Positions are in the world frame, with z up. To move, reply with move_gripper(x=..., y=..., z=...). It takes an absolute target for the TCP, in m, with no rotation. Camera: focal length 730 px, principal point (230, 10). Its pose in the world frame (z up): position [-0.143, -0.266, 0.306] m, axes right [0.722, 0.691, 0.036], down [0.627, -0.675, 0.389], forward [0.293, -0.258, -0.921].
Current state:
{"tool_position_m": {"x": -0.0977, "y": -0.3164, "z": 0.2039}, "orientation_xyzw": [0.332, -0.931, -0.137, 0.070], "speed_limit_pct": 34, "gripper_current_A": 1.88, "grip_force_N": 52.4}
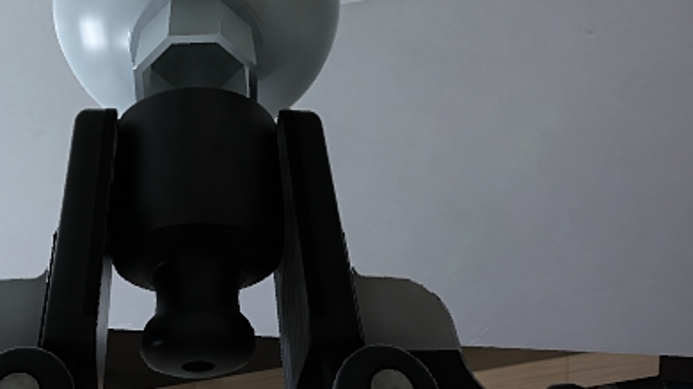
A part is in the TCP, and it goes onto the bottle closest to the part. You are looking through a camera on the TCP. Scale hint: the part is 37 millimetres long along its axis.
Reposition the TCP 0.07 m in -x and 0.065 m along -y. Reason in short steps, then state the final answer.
Now at {"x": -0.0977, "y": -0.3164, "z": 0.2039}
Move by {"x": -0.0700, "y": -0.0650, "z": 0.0000}
x: -0.0977 - 0.0700 = -0.1677
y: -0.3164 - 0.0650 = -0.3814
z: 0.2039 + 0.0000 = 0.2039
So: move_gripper(x=-0.1677, y=-0.3814, z=0.2039)
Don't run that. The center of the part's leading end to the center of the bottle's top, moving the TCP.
move_gripper(x=-0.1010, y=-0.3128, z=0.1978)
